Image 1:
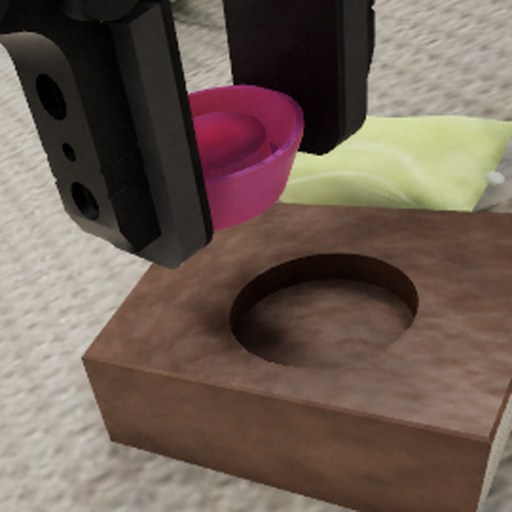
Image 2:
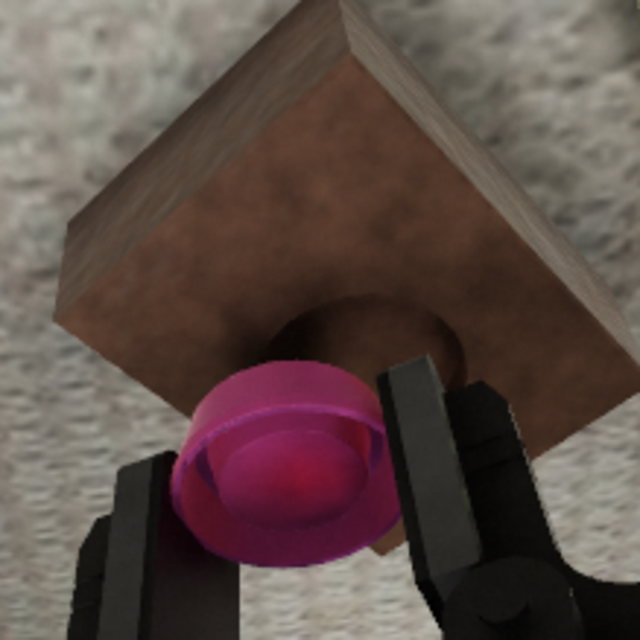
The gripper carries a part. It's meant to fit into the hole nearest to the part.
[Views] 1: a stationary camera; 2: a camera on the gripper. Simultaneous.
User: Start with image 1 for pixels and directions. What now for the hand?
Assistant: Swing the part's rear end 3 degrees to the left and 3 degrees away from the viewer, pivoting on its leading end. Shift the part 16.4 mm to the right and 6.9 mm toward the viewer. Then slide it straight in.
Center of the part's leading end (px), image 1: (212, 188)
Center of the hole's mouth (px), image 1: (319, 306)
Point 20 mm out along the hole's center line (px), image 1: (316, 213)
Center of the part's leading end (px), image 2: (287, 432)
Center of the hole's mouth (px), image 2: (361, 383)
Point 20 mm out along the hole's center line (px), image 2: (376, 473)
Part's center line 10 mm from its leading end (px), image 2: (294, 490)
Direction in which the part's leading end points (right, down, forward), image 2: [-0.11, -0.73, 0.67]
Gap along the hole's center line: 24.6 mm
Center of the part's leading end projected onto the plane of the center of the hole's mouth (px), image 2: (277, 320)
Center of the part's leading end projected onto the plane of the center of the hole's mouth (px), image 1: (228, 298)
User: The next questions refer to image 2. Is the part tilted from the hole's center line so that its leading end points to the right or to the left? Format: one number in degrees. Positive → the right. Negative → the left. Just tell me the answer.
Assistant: -1
